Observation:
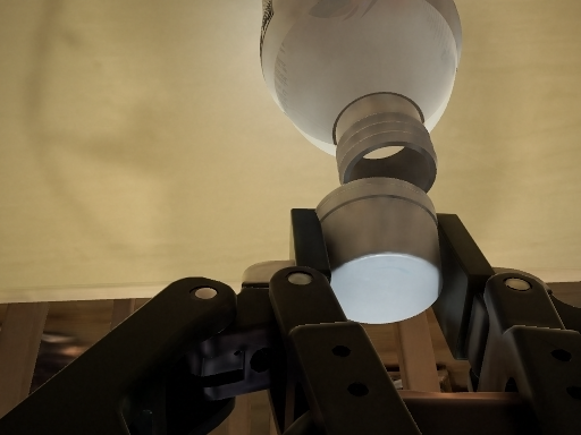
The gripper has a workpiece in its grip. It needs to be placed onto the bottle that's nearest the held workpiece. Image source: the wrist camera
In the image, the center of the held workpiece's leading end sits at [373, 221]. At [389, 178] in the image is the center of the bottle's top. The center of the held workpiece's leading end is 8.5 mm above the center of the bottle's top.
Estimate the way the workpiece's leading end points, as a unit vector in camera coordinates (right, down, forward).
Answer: [-0.01, -0.73, 0.68]
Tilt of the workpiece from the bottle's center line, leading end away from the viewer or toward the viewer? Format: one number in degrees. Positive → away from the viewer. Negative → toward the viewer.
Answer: -1
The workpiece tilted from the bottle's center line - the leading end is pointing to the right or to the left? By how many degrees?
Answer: Right, 3°
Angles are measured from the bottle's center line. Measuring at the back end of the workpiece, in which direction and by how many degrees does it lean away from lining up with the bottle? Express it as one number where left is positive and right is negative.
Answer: +3°
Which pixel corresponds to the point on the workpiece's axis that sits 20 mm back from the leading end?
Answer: [380, 280]
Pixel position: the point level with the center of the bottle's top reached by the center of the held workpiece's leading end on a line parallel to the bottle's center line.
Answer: [368, 199]
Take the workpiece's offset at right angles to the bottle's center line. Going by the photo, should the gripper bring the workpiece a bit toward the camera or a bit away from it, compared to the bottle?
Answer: A bit toward the camera, 6.2 mm.
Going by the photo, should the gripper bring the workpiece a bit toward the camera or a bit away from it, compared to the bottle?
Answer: A bit toward the camera, 6.2 mm.
